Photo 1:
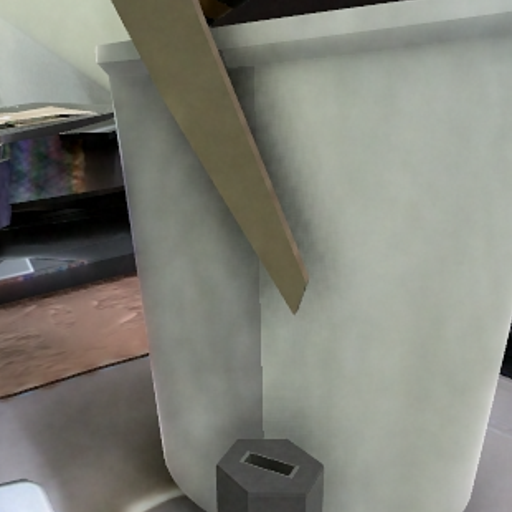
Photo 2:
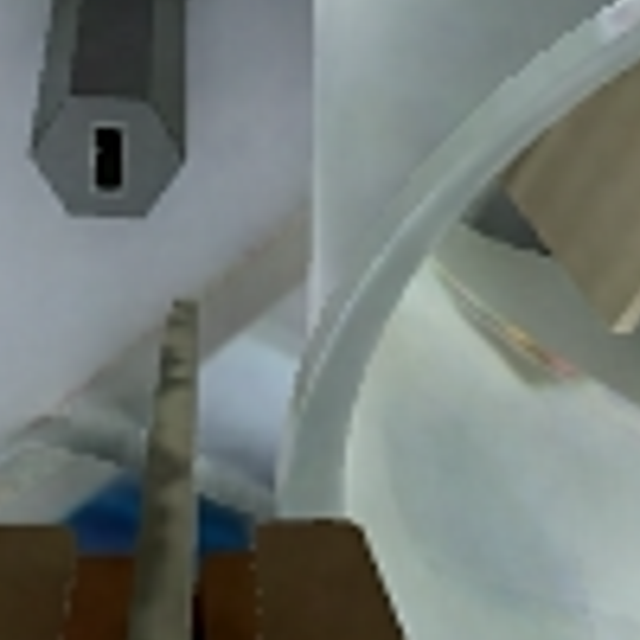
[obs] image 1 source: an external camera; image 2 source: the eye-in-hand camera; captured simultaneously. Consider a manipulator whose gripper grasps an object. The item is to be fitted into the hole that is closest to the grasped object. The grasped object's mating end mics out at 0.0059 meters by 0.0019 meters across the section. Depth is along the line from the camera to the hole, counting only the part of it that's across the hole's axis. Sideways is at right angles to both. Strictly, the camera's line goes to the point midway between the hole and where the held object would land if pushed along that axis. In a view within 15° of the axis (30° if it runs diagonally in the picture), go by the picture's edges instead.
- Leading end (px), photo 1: x=299, y=312
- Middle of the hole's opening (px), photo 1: x=269, y=464
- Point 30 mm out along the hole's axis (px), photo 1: x=269, y=272
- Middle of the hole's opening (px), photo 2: x=107, y=159
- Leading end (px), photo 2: x=185, y=303
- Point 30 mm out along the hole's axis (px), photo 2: x=92, y=344
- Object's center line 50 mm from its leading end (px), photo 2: x=177, y=485
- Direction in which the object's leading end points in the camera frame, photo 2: [-0.01, -0.28, 0.96]
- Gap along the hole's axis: 21.5 mm
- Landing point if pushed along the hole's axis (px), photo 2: x=186, y=176
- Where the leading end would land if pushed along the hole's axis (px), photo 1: x=297, y=441
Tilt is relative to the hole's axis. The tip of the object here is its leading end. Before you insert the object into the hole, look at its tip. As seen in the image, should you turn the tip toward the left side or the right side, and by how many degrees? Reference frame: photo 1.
The left side, 21.9 degrees
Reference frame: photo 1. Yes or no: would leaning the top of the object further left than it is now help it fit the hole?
no
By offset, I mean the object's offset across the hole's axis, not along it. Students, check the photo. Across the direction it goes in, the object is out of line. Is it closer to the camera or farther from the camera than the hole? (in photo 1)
Farther
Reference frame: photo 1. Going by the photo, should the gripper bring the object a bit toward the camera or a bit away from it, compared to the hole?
A bit toward the camera, 6.6 mm.
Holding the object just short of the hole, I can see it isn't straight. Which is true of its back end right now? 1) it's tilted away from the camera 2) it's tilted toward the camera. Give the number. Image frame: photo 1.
1
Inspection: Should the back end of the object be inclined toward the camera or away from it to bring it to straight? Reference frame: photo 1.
The back end should be inclined 6.6° toward the camera.
